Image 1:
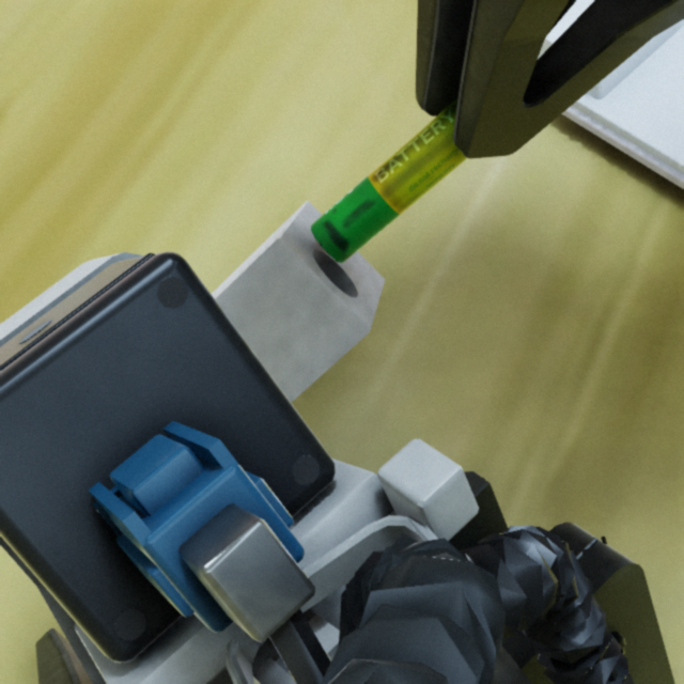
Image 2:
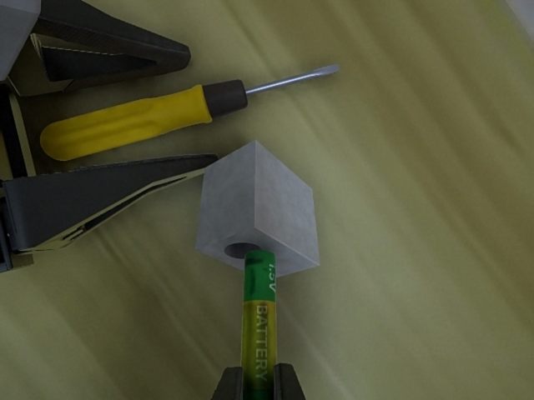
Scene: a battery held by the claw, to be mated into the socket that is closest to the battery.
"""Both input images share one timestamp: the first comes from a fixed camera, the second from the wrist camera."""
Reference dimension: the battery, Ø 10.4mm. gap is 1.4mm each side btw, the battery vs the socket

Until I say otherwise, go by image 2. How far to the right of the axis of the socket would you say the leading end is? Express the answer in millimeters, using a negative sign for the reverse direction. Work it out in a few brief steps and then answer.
Leading end at (260, 254), socket at (243, 251)
Gap along the axis ≈ 2.1 mm
Pushed straight in, it lands at (260, 249)
Its miss has a component of 16.8 px to the right
Scale that way ≈ 2.94 px/mm
Offset = 16.8 / 2.94 = 5.7 mm
Final answer: +5.7

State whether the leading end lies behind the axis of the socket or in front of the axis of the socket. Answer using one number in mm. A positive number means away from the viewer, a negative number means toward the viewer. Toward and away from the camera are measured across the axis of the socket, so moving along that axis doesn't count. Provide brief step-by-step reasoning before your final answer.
Image 2: leading end at (260, 254), socket at (243, 251)
Image 1: leading end at (325, 245), socket at (335, 273)
Let g be the gap along the axis, d the offset away from image 2's camera, and s the offset to the right in image 2
s ≈ 5.7 mm
In image 2 it looks 1.1 mm out along the axis: 0.91 g + 0.42 d - 0.01 s = 1.1
In image 1 it looks -5.7 mm across the axis (down is positive): 0.56 d - 0.83 s = -5.7
Solving: g = 2.1 mm, d = -1.7 mm
Final answer: -1.7

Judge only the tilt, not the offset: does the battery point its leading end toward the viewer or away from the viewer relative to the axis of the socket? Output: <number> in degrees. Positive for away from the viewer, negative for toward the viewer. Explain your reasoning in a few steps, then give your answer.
If it were straight, the battery would be seen about 66° from end-on
It's seen about 70° from end-on
Its tail end leans 70 - 66 = 4° away from the viewer, so its leading end points toward the viewer
Final answer: -4
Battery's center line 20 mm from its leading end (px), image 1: (398, 182)
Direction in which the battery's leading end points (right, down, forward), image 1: [-0.75, 0.62, 0.24]
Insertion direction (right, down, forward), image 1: [-0.71, 0.64, 0.30]
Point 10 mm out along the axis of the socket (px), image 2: (242, 279)
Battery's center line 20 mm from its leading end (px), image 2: (259, 317)
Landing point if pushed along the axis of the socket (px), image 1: (318, 251)

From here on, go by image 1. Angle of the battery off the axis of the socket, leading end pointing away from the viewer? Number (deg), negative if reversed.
-3
